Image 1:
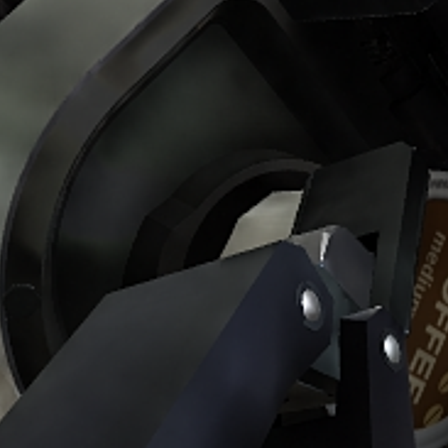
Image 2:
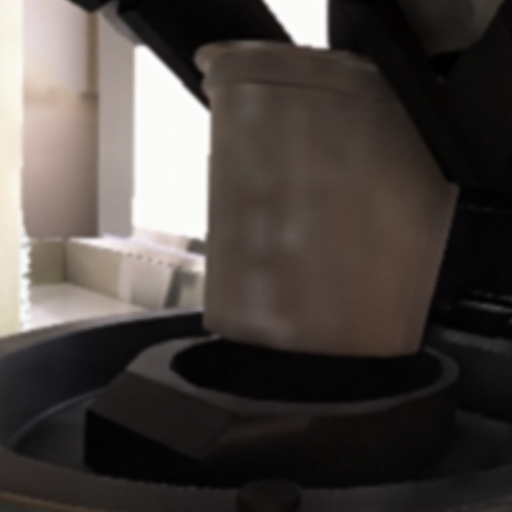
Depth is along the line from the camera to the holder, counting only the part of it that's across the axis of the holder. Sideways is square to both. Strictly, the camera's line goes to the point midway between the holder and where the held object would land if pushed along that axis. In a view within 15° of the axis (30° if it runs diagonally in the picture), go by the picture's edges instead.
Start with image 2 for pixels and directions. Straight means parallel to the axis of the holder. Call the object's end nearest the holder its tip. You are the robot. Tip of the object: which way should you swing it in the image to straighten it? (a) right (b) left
a
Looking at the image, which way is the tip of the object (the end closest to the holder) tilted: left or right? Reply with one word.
left
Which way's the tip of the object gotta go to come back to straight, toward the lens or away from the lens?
Away
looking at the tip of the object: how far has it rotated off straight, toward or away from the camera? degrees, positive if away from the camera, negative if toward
-6°
